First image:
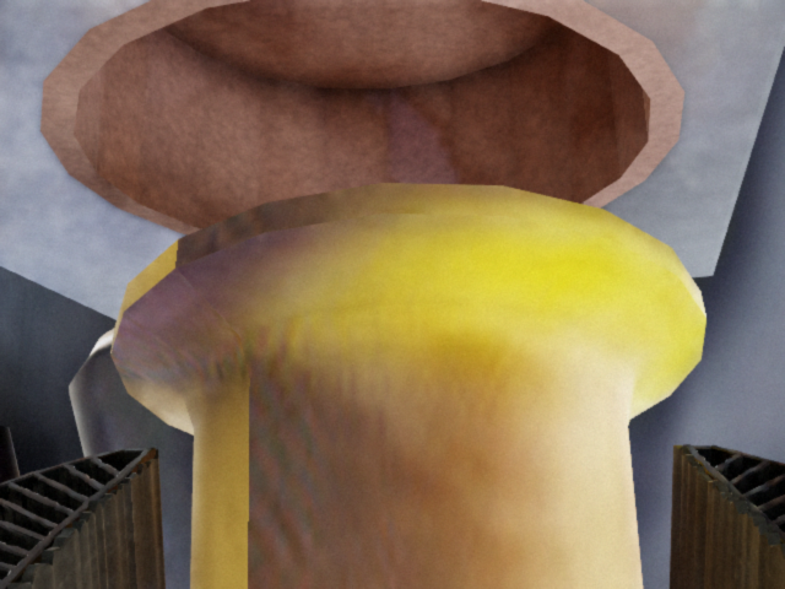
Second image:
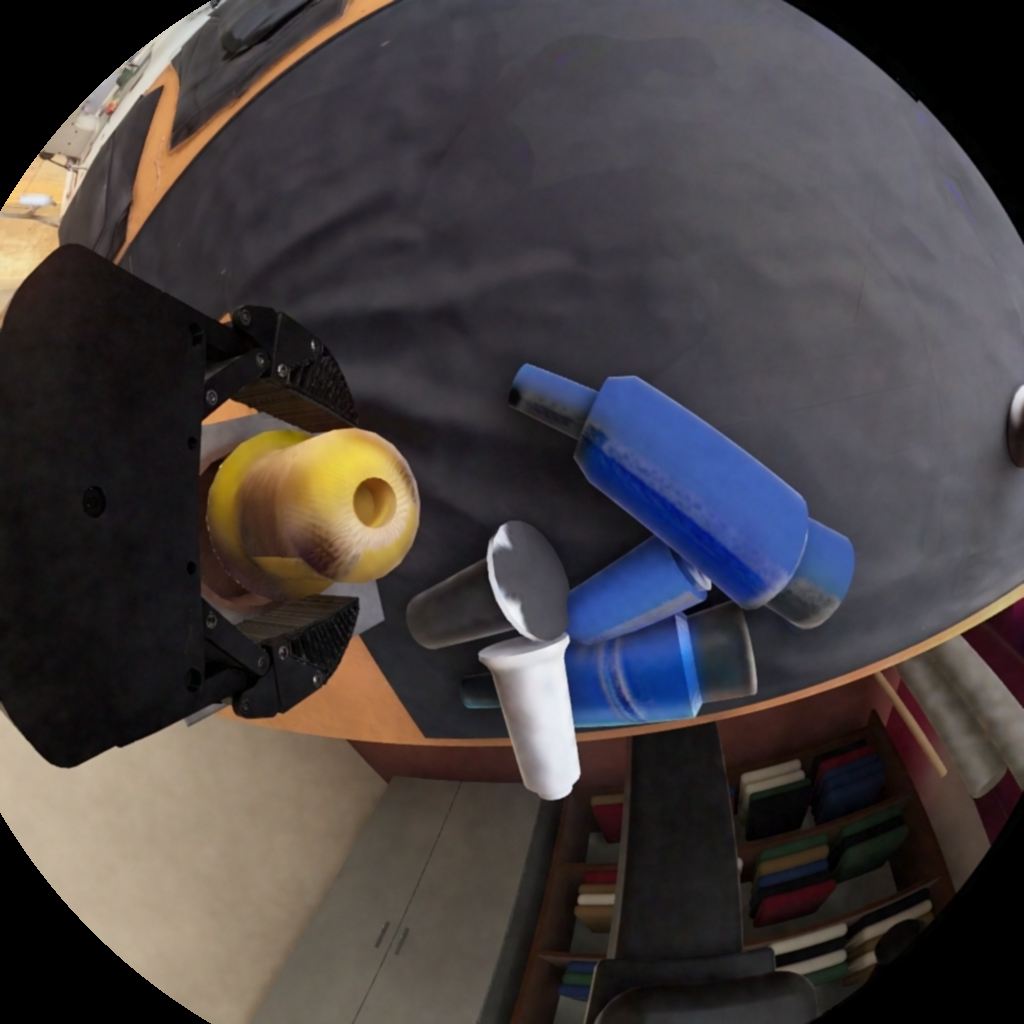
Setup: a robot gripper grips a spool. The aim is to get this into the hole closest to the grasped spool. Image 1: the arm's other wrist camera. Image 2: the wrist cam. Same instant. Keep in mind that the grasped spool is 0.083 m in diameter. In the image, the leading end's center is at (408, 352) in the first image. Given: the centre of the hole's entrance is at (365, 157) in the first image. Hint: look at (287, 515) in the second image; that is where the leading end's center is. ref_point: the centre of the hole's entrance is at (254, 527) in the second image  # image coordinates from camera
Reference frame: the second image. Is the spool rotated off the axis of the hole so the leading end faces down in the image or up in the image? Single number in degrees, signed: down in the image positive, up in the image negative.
+1
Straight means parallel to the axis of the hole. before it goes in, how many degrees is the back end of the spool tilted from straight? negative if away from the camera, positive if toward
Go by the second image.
+13°
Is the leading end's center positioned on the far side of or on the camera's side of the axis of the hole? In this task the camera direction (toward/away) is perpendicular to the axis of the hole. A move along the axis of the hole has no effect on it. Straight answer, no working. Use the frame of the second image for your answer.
Far side
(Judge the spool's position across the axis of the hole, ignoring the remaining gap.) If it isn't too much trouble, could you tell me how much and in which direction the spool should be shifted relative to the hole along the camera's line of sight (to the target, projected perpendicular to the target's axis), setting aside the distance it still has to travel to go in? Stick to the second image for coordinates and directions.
4.9 mm toward the camera
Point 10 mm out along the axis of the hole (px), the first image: (366, 218)
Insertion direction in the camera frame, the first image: [-0.02, -0.96, 0.29]
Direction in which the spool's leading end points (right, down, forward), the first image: [-0.03, -0.87, 0.49]
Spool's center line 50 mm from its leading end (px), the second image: (325, 509)
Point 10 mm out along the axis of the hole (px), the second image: (262, 527)
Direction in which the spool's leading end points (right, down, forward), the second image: [-0.75, 0.05, 0.66]
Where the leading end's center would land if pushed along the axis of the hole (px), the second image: (261, 516)
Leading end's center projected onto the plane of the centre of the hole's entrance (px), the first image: (403, 169)
